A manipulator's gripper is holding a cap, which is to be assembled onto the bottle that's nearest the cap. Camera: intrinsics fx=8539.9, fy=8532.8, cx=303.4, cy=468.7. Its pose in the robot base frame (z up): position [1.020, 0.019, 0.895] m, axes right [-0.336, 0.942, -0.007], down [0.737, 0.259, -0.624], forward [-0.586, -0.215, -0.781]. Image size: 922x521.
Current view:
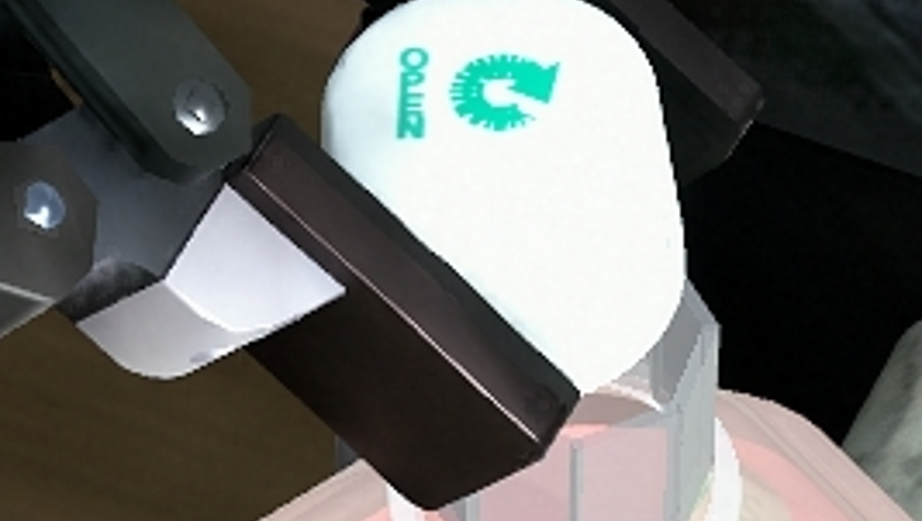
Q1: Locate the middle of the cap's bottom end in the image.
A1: [504, 273]
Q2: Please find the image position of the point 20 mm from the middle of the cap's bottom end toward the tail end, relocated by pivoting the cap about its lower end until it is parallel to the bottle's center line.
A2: [506, 126]
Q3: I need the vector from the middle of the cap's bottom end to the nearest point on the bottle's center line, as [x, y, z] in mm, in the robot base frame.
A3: [0.3, 6.3, 0.0]
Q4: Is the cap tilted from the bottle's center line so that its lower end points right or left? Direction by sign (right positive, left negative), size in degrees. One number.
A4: 3.8
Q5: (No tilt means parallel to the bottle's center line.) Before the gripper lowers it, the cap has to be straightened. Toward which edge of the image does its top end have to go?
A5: Right
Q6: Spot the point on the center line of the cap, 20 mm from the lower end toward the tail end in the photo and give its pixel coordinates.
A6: [491, 126]
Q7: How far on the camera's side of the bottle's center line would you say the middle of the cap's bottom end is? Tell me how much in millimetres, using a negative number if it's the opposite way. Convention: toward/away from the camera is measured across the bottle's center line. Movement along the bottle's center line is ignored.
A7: -2.2
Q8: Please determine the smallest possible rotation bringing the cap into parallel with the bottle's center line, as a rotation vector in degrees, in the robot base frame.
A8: [-4, -1, 0]
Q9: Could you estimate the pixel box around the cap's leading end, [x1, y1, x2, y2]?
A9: [323, 136, 685, 413]
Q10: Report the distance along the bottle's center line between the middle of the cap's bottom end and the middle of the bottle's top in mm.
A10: 5.7 mm
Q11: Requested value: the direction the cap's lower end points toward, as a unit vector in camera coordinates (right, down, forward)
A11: [0.07, 0.63, 0.78]
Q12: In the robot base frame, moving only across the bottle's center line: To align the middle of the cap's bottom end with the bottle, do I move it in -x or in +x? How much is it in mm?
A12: +x, 0.3 mm
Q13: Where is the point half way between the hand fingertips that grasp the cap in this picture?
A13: [605, 312]
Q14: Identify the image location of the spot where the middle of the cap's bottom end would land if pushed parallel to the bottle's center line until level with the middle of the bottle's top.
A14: [503, 313]
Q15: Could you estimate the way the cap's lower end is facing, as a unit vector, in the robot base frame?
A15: [-0.02, 0.06, -1.00]
